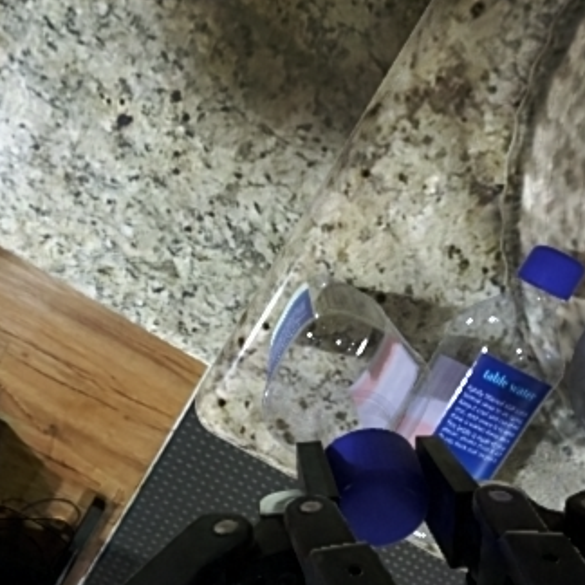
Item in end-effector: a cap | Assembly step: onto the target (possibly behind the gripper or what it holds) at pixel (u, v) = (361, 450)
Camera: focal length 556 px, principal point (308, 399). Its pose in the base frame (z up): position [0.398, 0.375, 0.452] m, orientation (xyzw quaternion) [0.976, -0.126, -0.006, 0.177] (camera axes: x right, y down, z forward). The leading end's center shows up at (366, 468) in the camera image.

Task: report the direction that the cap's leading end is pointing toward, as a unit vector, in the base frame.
[-0.01, 0.24, -0.97]

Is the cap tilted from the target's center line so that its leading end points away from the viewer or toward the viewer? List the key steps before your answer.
Leading end at (366, 468)
20 mm back along its center line: (379, 516)
If it were straight, that would be at (375, 502)
The difference has a component of 15.1 px away from the viewer
At about 3.16 px/mm, that's 15.1 / 3.16 = 4.8 mm
Its back end leans asin(4.8 / 20) = 14° that way, so its leading end points toward the viewer
Answer: Toward

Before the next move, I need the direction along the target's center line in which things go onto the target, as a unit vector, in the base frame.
[0.00, 0.00, -1.00]

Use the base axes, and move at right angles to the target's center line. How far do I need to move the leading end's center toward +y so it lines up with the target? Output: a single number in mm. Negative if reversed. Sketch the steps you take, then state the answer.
Move to the right ≈ 0.1 mm, along [1.00, 0.03, 0.00]
Move away from the viewer ≈ -0.2 mm, along [0.03, -1.00, 0.00]
y: 0.1 × 0.03 + -0.2 × -1.0 = 0.2 mm
Answer: +0.2

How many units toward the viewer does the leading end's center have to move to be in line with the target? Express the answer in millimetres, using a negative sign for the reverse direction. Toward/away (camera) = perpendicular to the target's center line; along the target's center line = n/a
+0.2
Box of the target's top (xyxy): [322, 414, 399, 484]
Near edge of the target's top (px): (351, 415)
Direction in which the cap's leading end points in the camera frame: [-0.10, -0.55, 0.83]
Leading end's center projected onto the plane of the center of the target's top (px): (361, 451)
